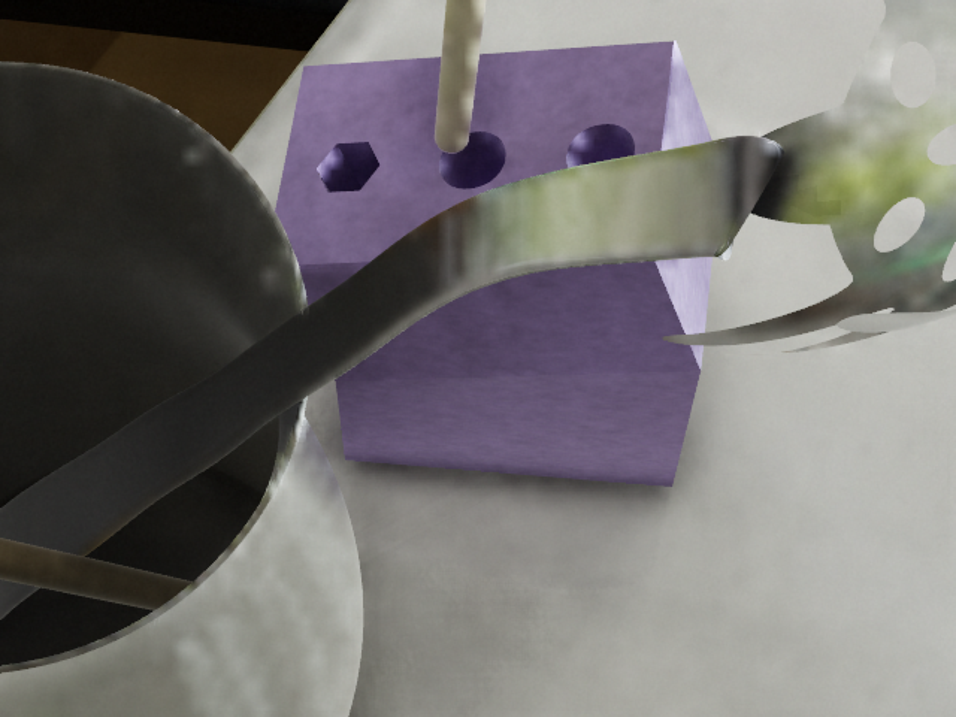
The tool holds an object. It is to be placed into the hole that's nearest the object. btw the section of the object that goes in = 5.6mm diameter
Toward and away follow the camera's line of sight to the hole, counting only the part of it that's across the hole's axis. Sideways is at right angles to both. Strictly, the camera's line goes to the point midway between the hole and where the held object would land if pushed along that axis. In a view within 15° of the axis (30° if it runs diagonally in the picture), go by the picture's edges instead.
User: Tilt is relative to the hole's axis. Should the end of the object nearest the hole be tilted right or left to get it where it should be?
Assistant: right
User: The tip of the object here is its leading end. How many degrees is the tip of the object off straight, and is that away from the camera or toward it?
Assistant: 12°, away from the camera
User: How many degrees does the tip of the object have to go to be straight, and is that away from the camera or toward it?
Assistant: 12°, toward the camera
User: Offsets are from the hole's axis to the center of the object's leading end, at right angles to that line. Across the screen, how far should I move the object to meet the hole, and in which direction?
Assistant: 2 mm to the right
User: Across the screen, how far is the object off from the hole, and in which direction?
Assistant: 2 mm to the left
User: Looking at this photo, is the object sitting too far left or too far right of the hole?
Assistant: It's sitting too far left.
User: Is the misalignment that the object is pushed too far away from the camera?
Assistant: Yes
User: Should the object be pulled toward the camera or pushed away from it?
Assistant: pulled
